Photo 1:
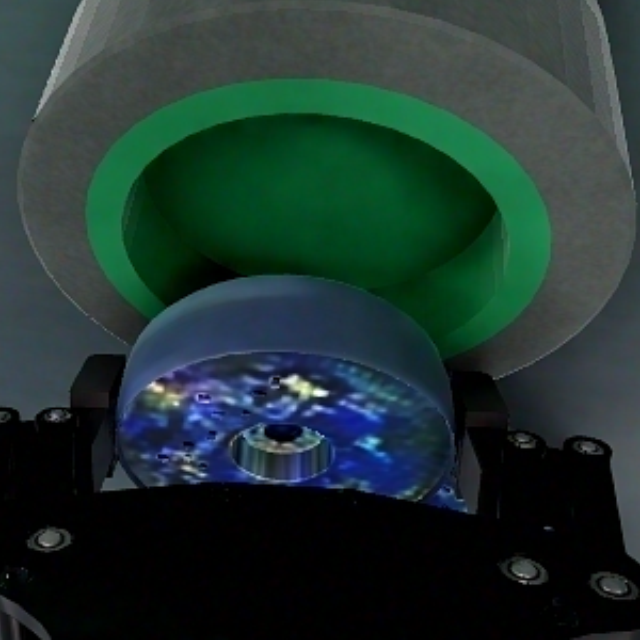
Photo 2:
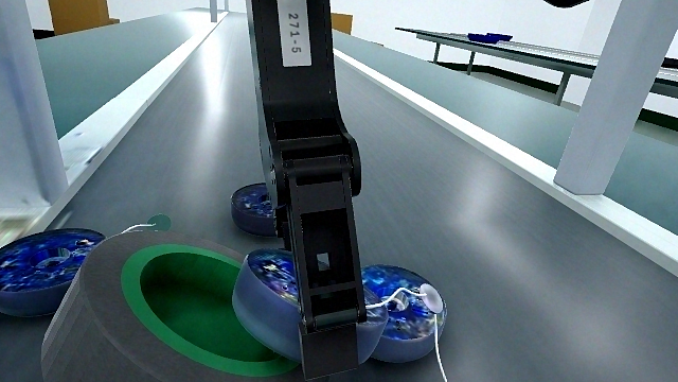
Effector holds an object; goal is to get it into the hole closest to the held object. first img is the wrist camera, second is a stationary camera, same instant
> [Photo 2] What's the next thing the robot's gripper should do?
Swing the object's rear end 8 deg right and 2 deg to the near side, pivoting on its leading end. Shift the object 32.9 mm left and 7.4 mm to the near side. Then slide it straight in.
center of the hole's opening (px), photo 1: [307, 257]
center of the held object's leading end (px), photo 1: [284, 373]
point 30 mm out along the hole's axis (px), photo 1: [290, 405]
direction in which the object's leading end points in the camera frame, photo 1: [0.08, -0.73, 0.68]
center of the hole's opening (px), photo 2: [224, 300]
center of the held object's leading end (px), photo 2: [300, 324]
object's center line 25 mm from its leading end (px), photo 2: [323, 272]
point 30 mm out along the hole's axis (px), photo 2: [260, 239]
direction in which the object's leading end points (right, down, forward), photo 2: [-0.39, 0.92, 0.08]
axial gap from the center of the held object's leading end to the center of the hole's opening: 4.3 mm
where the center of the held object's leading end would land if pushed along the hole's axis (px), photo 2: [295, 332]
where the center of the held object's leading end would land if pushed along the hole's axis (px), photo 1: [286, 356]
